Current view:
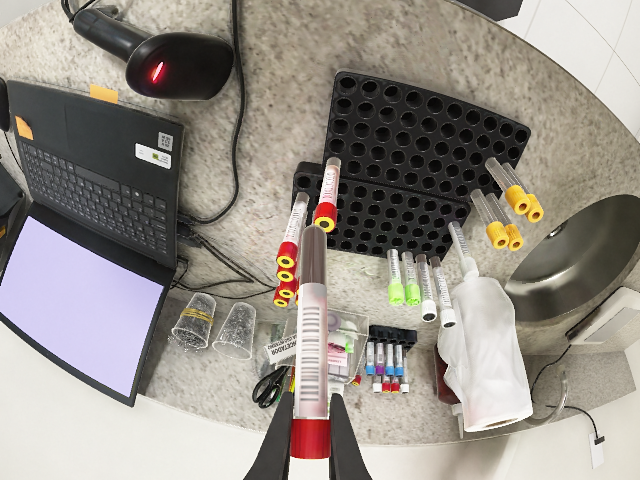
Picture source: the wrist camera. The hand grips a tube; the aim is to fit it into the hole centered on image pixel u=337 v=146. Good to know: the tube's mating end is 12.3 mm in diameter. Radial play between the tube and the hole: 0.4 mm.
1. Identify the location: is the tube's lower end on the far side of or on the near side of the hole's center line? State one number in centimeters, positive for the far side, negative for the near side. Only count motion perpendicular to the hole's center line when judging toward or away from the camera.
-0.4
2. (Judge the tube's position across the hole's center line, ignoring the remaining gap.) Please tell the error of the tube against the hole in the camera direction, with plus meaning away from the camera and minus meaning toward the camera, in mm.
-4 mm
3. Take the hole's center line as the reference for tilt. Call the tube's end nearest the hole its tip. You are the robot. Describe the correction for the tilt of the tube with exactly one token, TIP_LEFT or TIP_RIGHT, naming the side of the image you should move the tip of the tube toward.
TIP_RIGHT
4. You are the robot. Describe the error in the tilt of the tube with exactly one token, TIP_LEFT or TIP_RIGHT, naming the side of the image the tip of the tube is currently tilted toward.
TIP_LEFT
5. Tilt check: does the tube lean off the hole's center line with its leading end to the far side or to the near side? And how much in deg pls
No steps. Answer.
near side, 10 degrees
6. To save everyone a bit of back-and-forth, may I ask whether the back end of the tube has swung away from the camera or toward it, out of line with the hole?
Away
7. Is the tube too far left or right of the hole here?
left
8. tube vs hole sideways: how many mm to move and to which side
6 mm, right
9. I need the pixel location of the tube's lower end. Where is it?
(314, 227)
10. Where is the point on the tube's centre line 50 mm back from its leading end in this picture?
(312, 320)
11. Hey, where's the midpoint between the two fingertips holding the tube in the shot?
(311, 398)
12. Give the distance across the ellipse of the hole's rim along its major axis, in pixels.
16 px
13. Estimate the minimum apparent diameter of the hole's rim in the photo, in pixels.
14 px
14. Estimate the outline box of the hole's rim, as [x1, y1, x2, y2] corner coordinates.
[329, 138, 345, 152]
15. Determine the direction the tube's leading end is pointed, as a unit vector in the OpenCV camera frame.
[0.01, -0.81, 0.59]
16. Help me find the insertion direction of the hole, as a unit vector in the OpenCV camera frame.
[0.11, -0.68, 0.72]
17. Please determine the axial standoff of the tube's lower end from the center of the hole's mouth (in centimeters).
11.4 cm
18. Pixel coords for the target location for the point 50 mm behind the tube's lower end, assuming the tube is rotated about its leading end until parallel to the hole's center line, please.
(298, 309)
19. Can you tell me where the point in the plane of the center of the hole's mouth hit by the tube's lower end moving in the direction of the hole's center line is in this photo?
(331, 140)
